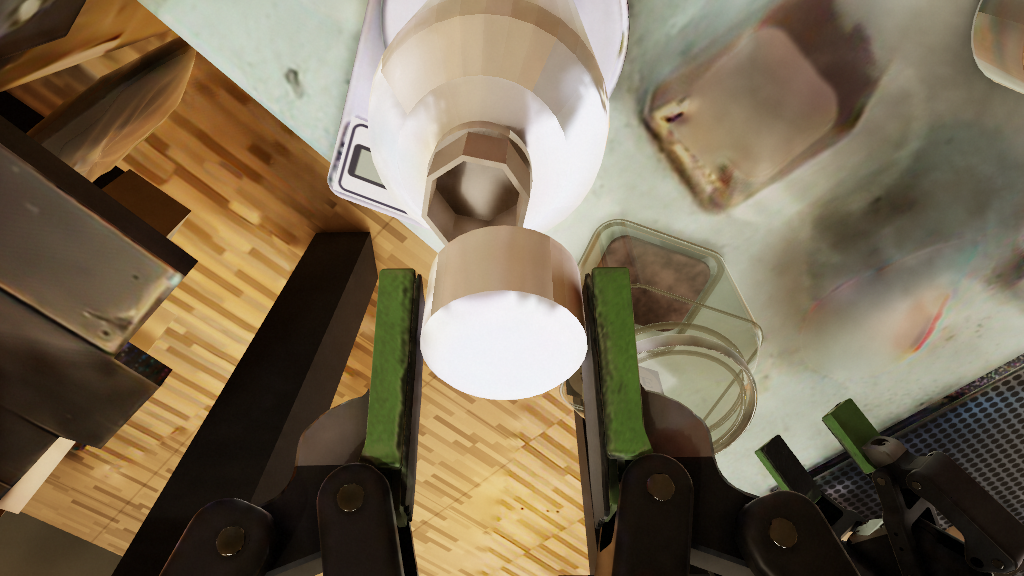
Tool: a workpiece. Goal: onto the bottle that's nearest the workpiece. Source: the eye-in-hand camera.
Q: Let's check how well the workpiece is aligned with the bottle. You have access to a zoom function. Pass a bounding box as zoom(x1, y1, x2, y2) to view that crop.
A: zoom(360, 140, 650, 430)
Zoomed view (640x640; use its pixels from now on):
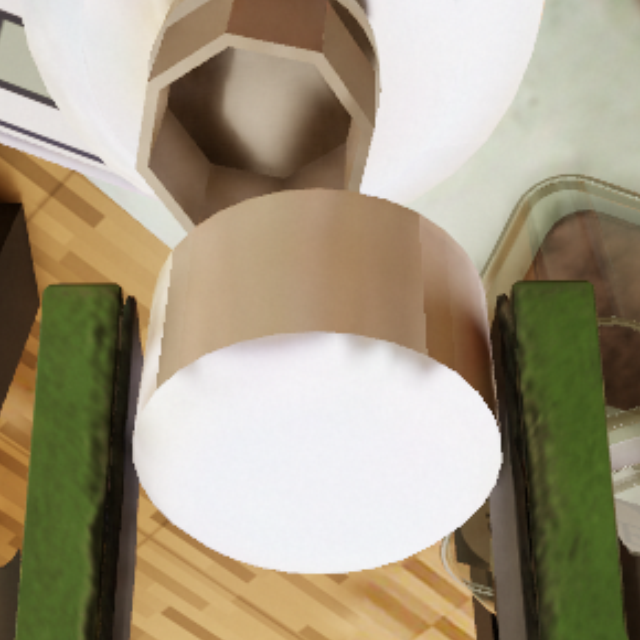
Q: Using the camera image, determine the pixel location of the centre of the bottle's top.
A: (253,149)
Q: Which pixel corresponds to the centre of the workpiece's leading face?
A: (319,317)
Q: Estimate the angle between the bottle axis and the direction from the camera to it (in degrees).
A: 26 degrees
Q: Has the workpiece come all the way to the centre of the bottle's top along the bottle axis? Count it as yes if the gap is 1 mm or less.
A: no
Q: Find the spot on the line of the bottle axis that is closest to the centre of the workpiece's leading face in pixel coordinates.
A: (236,266)
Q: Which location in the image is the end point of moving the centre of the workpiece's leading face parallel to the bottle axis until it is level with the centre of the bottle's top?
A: (325,196)
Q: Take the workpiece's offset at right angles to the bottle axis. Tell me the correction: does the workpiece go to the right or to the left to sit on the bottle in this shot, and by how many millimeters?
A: To the left, 8.6 millimeters
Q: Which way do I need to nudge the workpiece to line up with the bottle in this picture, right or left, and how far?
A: Left, 8.6 mm
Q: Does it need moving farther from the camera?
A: No.
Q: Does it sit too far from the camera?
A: Yes.
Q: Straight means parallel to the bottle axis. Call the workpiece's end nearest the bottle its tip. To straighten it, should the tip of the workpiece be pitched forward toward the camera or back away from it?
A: The tip should be pitched back away from the camera.
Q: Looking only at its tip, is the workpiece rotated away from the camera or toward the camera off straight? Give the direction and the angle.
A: Toward the camera, 12°
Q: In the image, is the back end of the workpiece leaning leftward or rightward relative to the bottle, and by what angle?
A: Rightward, 2°
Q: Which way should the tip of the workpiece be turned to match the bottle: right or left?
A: Right
